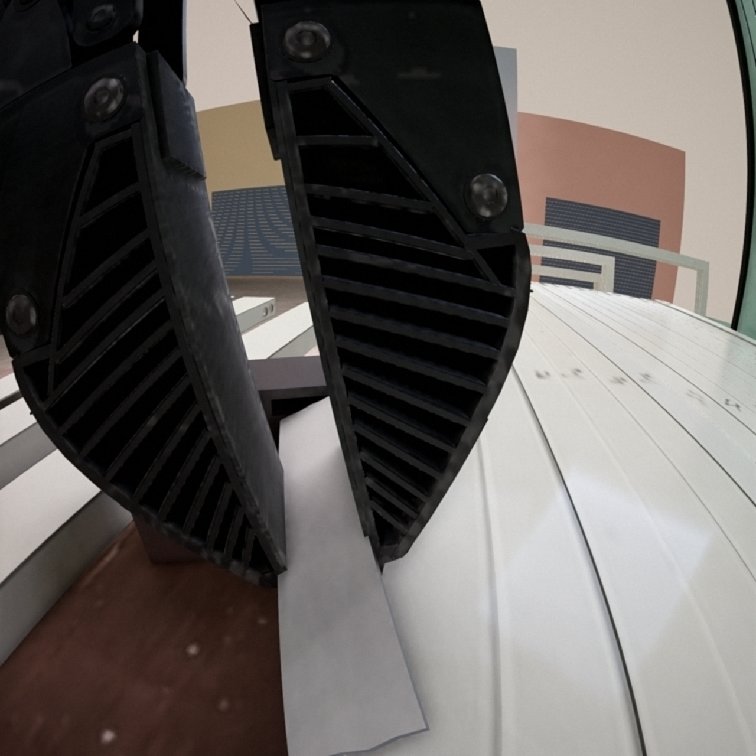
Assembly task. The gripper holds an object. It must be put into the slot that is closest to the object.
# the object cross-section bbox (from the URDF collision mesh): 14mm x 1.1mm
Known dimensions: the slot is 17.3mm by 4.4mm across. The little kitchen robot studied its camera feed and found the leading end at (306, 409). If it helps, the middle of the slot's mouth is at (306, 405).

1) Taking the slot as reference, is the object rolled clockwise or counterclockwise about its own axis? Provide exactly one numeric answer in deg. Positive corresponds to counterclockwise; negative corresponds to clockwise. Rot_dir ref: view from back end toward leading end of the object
26
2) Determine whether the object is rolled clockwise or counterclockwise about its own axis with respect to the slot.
Counterclockwise
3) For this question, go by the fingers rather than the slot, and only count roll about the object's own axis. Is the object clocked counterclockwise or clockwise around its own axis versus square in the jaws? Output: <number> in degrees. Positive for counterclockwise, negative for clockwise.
14
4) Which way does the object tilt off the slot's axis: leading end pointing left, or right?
Right
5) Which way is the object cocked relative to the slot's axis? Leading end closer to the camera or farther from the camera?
Farther
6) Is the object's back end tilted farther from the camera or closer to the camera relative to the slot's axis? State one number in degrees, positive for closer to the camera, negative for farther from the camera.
2
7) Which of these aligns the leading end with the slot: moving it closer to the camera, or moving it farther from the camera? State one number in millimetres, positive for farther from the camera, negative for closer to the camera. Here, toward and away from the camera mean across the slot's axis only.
-0.1
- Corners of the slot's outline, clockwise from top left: (270, 399), (341, 394), (341, 410), (272, 416)
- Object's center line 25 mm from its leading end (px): (312, 466)
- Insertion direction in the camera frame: [-0.28, -0.35, 0.89]
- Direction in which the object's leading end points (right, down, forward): [-0.20, -0.35, 0.92]
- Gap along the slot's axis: 2.0 mm
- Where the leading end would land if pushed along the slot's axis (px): (305, 405)
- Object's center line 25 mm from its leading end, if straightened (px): (322, 466)
